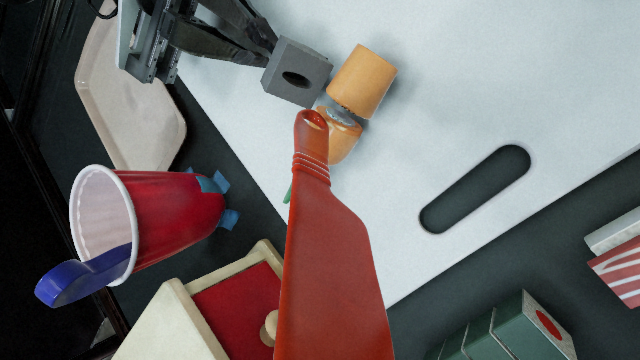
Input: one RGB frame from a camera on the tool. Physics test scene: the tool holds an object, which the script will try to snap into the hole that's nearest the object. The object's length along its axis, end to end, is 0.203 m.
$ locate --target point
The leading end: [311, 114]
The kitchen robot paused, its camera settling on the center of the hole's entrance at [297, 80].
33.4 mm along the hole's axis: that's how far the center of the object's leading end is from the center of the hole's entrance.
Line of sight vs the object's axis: 24 degrees
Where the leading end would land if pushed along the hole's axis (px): [299, 94]

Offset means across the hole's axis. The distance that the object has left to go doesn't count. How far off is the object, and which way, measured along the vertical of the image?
11 mm toward the bottom

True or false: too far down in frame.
True

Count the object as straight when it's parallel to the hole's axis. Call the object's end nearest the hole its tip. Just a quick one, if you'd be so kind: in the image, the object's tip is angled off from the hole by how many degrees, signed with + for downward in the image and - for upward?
+3°

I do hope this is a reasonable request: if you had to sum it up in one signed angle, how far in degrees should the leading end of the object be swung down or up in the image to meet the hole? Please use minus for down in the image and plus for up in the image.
+3°
